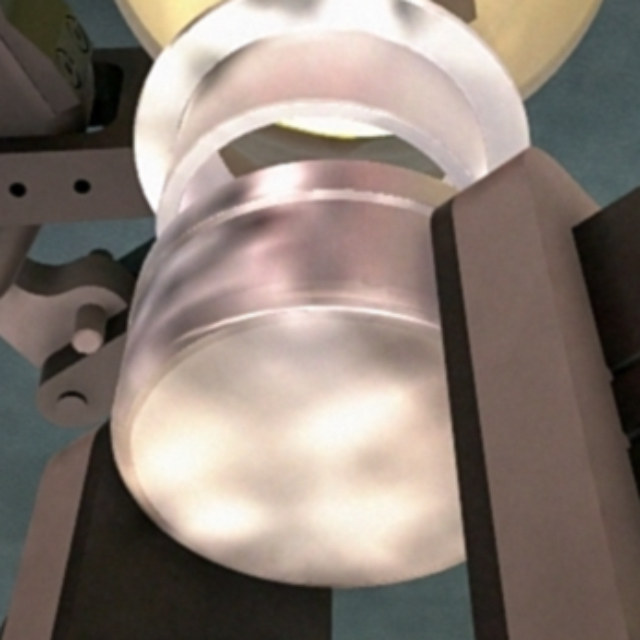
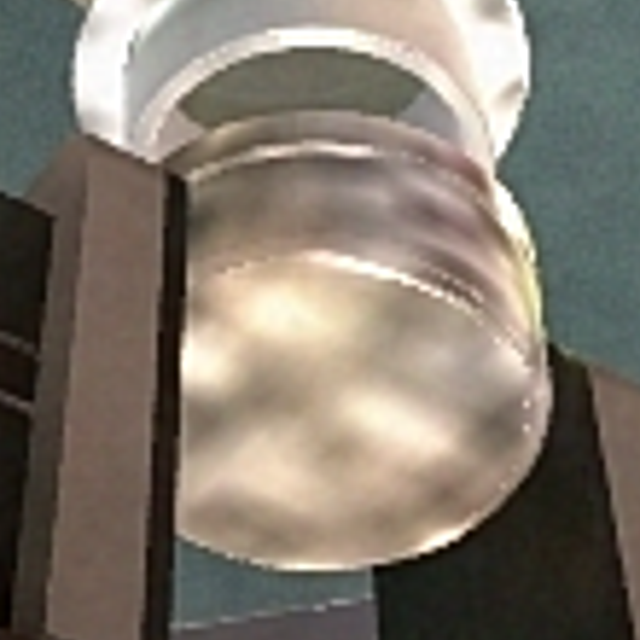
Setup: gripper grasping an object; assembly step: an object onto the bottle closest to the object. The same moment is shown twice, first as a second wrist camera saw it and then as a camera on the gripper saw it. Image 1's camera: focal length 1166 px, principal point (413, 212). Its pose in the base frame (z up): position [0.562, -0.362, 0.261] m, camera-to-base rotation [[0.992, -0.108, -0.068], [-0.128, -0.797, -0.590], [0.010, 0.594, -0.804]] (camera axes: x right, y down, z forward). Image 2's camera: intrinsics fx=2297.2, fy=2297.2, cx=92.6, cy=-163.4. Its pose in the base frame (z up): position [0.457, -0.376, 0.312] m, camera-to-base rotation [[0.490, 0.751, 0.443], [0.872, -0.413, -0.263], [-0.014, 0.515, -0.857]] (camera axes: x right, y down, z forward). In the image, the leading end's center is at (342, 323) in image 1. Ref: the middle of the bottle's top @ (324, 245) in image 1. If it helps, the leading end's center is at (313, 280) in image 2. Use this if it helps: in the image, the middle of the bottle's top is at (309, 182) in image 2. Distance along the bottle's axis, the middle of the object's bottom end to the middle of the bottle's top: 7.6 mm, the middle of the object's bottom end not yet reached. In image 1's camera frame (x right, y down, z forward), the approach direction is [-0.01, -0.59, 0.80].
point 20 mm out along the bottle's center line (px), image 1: (307, 452)
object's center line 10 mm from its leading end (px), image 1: (336, 434)
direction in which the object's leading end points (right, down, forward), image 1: [-0.01, -0.61, 0.79]
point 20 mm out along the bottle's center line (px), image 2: (331, 401)
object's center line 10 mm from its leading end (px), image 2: (320, 395)
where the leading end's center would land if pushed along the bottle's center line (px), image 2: (305, 202)
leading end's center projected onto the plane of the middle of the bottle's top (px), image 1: (346, 254)
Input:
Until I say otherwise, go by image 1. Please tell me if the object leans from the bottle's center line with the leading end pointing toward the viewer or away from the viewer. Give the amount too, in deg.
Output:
1° toward
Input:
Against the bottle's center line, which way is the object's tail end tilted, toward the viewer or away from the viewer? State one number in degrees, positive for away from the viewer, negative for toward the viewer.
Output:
1
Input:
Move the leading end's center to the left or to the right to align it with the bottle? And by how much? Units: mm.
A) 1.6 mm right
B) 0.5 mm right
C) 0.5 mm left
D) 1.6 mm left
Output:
D
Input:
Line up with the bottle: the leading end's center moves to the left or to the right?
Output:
left
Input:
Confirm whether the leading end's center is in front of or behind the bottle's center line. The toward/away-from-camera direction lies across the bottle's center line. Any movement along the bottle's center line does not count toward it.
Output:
behind
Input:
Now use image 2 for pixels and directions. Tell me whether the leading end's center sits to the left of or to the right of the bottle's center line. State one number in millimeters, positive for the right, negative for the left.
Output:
-0.4
